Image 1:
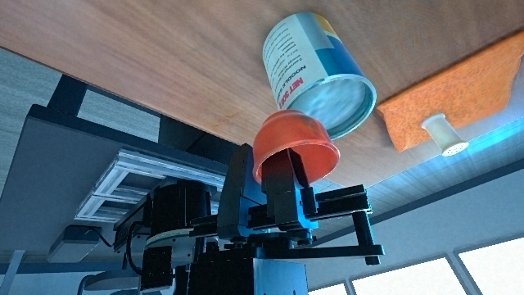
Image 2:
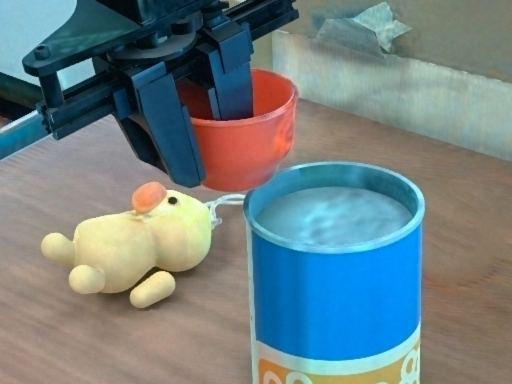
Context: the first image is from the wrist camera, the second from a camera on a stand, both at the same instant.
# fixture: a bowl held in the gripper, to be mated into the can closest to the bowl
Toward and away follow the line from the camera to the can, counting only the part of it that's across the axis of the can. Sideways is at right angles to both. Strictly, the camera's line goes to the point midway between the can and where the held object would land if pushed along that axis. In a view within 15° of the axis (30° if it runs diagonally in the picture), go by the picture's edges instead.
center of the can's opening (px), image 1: (328, 115)
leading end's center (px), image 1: (284, 124)
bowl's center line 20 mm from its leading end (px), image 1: (291, 151)
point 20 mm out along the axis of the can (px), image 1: (339, 138)
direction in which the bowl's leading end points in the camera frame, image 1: [-0.16, -0.80, 0.58]
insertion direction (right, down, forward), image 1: [-0.18, -0.80, 0.57]
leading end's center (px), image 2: (235, 176)
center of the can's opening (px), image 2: (333, 202)
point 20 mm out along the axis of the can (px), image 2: (332, 151)
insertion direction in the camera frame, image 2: [0.03, 0.88, 0.47]
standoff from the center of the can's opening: 9 mm
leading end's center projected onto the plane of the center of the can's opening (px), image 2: (236, 198)
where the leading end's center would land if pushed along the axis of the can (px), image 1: (280, 114)
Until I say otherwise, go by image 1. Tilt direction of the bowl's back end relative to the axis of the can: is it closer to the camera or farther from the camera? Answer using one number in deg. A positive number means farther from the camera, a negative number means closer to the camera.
-1.1
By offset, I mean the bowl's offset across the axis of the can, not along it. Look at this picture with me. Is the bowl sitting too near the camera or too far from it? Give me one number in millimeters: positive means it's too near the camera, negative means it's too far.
+20 mm
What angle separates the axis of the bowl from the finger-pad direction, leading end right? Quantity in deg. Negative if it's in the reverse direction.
-8.9
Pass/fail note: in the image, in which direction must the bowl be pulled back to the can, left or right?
Right
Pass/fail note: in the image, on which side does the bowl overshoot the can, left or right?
Left
